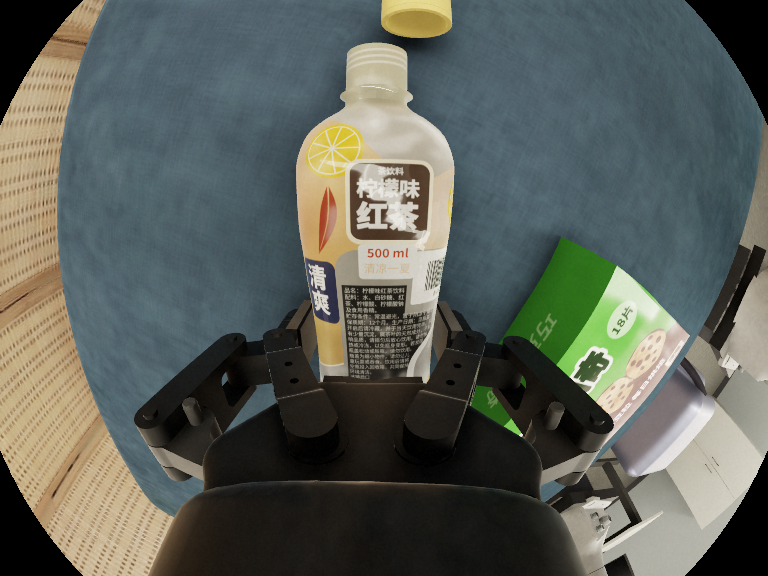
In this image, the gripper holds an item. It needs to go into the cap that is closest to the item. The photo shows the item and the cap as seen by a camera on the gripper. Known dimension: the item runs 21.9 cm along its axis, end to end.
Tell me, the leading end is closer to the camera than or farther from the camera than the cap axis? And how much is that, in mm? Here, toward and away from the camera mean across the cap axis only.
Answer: 1.1 mm farther
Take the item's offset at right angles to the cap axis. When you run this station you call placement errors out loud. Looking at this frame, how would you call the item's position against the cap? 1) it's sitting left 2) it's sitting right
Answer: 1
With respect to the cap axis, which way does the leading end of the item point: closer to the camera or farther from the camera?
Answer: Farther
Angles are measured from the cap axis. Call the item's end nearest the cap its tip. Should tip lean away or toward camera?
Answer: toward
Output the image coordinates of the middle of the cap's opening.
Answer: (416, 24)
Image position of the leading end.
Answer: (377, 55)
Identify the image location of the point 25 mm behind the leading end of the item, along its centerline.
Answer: (376, 106)
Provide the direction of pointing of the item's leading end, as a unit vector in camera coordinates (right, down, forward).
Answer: [0.01, -0.94, -0.34]
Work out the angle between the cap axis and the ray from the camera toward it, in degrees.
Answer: 61
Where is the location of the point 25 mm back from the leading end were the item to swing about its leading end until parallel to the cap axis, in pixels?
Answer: (376, 106)
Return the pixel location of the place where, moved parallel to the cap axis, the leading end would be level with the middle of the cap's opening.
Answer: (377, 24)
